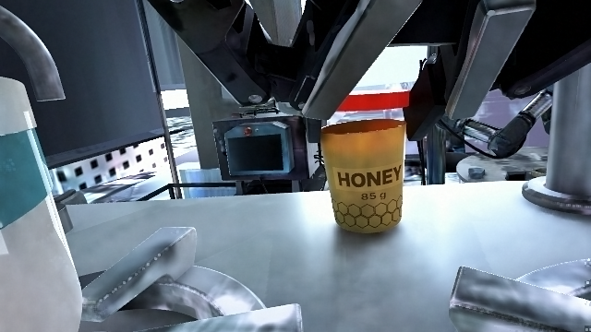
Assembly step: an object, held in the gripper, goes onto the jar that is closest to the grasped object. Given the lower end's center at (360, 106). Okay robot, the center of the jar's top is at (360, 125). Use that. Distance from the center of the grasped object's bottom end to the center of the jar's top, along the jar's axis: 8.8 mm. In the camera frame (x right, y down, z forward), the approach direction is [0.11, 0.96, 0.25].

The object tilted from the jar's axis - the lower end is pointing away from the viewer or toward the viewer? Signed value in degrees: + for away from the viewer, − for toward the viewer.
-1

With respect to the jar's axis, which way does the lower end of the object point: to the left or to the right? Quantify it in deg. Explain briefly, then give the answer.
Lower end at (360, 106)
10 mm back along its center line: (360, 87)
If it were straight, that would be at (359, 87)
The difference has a component of 1.1 px to the right
At about 1.93 px/mm, that's 1.1 / 1.93 = 0.6 mm
Its back end leans asin(0.6 / 10) = 3° that way, so its lower end points to the left
Answer: 3° left

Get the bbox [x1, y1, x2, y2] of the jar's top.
[317, 118, 406, 133]

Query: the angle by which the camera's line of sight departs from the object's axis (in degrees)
85

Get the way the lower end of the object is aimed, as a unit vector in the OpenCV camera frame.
[0.05, 0.97, 0.25]

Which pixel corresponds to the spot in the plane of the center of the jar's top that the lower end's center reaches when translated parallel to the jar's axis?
(361, 123)

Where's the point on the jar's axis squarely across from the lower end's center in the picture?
(359, 108)
